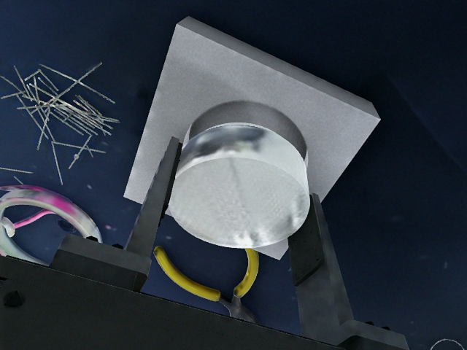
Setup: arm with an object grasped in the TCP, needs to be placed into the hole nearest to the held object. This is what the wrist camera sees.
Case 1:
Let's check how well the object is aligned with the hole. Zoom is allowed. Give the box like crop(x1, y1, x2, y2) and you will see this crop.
crop(110, 60, 330, 280)
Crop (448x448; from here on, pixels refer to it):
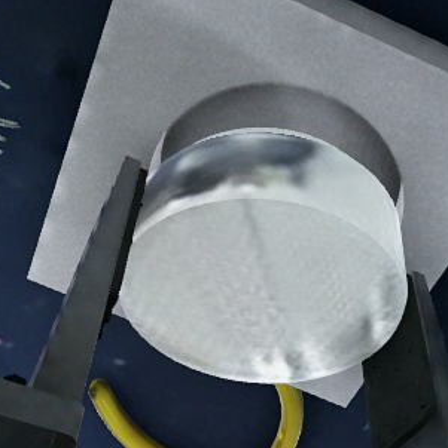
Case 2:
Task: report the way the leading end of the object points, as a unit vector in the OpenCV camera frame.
[0.07, -0.71, 0.70]
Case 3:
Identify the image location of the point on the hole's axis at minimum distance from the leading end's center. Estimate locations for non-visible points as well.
(269, 219)
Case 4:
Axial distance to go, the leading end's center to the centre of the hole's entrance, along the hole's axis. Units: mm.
8 mm
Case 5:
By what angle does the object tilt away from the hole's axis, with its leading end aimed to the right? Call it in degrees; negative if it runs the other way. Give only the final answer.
-6
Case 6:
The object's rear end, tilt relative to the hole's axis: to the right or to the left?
Right
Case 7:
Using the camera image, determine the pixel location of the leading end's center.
(265, 219)
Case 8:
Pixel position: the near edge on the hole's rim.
(299, 85)
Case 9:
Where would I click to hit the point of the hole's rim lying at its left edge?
(147, 177)
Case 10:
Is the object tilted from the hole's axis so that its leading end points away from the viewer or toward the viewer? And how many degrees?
12° toward
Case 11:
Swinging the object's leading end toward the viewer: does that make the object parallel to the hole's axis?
No
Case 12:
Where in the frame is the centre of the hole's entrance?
(272, 204)
